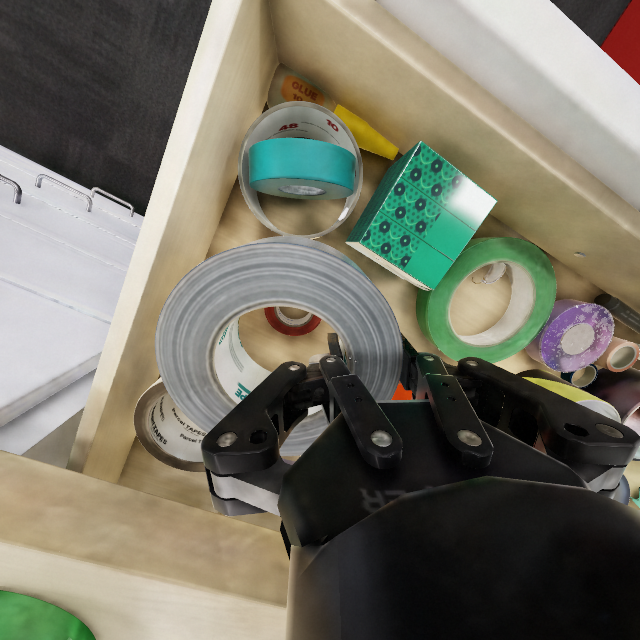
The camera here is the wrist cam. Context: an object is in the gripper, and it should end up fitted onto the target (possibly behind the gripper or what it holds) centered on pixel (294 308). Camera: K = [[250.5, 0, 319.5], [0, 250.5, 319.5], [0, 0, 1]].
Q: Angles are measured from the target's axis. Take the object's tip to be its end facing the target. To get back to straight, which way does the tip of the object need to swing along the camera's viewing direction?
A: Away from the camera

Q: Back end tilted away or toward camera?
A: away

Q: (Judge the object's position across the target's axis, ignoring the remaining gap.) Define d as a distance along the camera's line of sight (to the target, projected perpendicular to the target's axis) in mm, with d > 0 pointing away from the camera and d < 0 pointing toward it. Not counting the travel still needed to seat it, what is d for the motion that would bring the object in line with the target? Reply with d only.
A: -8.6

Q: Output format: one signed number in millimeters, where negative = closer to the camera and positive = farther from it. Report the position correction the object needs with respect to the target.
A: -8.6

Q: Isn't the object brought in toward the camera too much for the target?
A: No
